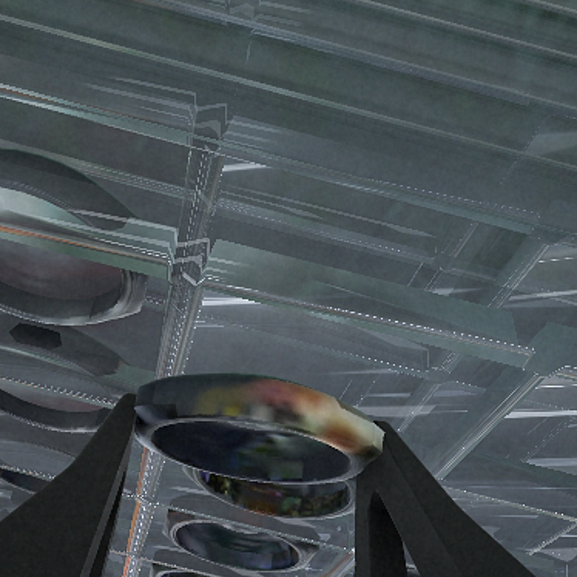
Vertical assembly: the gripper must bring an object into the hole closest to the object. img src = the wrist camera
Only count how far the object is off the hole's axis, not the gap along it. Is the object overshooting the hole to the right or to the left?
left

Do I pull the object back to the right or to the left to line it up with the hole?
right

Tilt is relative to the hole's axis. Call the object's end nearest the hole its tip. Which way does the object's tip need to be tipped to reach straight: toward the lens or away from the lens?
Away from the lens, by 10°.

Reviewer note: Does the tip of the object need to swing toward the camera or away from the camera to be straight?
The tip needs to swing 10° away from the camera.

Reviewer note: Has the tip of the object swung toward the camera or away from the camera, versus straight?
The tip has swung 10° toward the camera.

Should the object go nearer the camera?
No

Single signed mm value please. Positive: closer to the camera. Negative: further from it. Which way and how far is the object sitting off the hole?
2.3

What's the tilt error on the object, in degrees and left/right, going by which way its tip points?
3° left

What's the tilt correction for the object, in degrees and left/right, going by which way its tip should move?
3° right

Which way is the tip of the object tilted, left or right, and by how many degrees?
Left, 3 degrees
